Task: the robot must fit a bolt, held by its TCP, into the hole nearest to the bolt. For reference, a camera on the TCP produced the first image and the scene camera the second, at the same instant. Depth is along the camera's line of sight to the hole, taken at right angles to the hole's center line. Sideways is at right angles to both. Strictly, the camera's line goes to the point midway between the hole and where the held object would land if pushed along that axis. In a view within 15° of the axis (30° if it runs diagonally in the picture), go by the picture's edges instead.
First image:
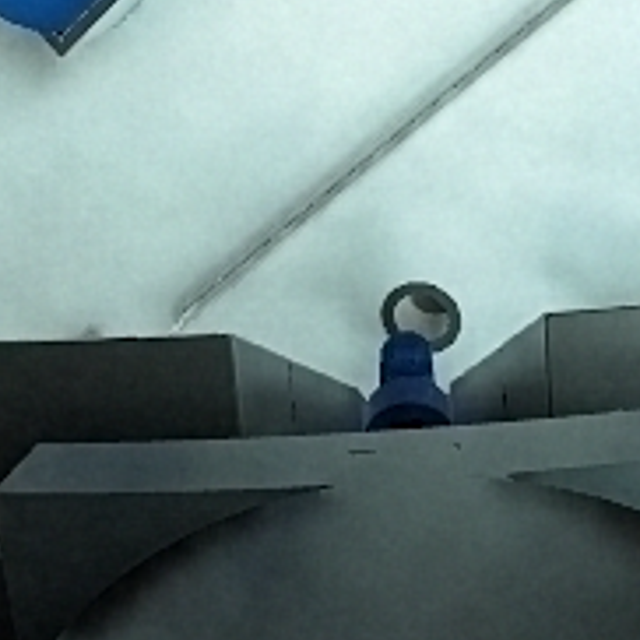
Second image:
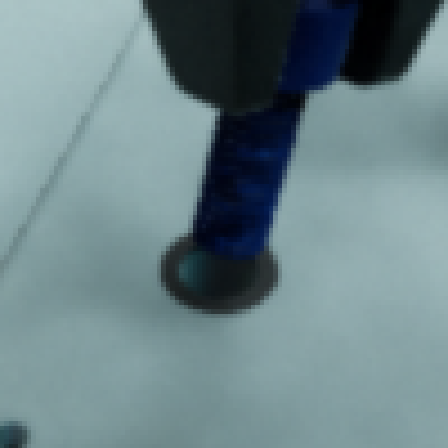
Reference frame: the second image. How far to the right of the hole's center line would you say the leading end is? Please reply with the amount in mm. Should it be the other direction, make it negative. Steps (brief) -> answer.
Leading end at (228, 240), hole at (218, 269)
Gap along the axis ≈ 7.3 mm
Pushed straight in, it lands at (224, 287)
Its miss has a component of 6.8 px right
Scale that way ≈ 9.1 px/mm
Offset = 6.8 / 9.1 = 0.7 mm
Answer: 0.7

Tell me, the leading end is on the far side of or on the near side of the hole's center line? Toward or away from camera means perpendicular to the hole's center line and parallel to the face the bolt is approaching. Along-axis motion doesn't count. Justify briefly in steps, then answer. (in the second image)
The second image: leading end at (228, 240), hole at (218, 269)
The first image: leading end at (406, 354), hole at (420, 318)
Let g be the gap along the axis, d the offset away from the second image's camera, and s the offset to the right in the second image
s ≈ 0.7 mm
In the second image it looks 3.1 mm out along the axis: 0.7 g + 0.72 d = 3.1
In the first image it looks 6.1 mm out along the axis: 0.51 g - 0.84 d + 0.19 s = 6.1
Solving: g = 7.2 mm, d = -2.7 mm
Answer: Near side

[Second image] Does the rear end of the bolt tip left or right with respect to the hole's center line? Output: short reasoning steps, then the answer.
Leading end at (228, 240)
10 mm back along its center line: (248, 157)
If it were straight, that would be at (233, 167)
The difference has a component of 14.2 px right
At about 10.15 px/mm, that's 14.2 / 10.15 = 1.4 mm
Its rear end leans asin(1.4 / 10) = 8° that way, so its leading end points left
Answer: Right

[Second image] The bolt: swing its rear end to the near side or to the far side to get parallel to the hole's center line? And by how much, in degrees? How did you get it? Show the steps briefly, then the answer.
Leading end at (228, 240)
10 mm back along its center line: (248, 157)
If it were straight, that would be at (233, 167)
The difference has a component of 13.2 px to the far side
At about 6.8 px/mm, that's 13.2 / 6.8 = 1.9 mm
Its rear end leans asin(1.9 / 10) = 11° that way, so its leading end points to the near side
Answer: Near side, 11°
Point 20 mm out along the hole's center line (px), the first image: (393, 382)
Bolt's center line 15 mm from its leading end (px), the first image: (408, 398)
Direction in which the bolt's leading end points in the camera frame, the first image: [-0.05, -0.21, 0.98]
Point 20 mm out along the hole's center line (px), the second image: (229, 127)
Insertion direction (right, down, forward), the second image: [0.06, 0.59, 0.81]
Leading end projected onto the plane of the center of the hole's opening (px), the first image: (415, 332)
